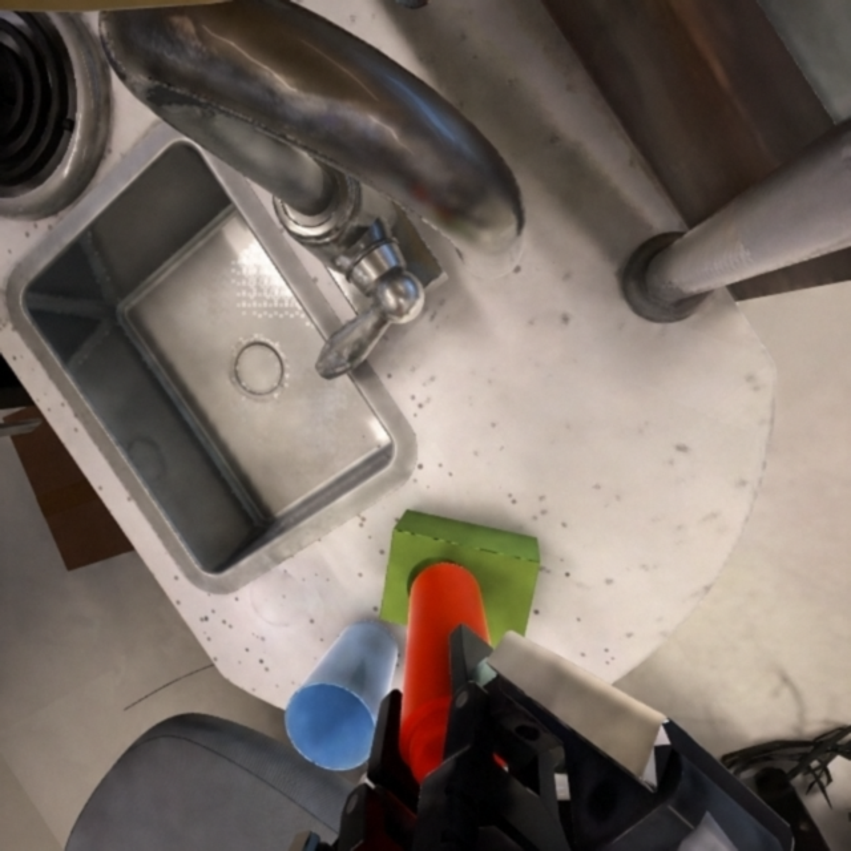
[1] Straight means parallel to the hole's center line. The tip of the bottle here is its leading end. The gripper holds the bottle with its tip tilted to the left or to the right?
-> The tip is tilted to the left.
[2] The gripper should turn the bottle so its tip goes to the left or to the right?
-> So the tip goes to the right.
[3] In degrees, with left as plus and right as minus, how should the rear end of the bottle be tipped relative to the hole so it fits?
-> +10°
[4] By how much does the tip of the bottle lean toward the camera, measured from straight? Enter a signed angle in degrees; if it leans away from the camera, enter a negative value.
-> -4°
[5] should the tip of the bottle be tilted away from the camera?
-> no
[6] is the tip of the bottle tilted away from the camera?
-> yes
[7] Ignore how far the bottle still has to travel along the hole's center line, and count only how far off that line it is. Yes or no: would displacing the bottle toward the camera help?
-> No
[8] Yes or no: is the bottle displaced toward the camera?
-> Yes
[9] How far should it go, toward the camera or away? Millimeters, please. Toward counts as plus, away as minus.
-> -7.1 mm
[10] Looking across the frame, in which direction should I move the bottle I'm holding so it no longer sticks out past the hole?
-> To the left.
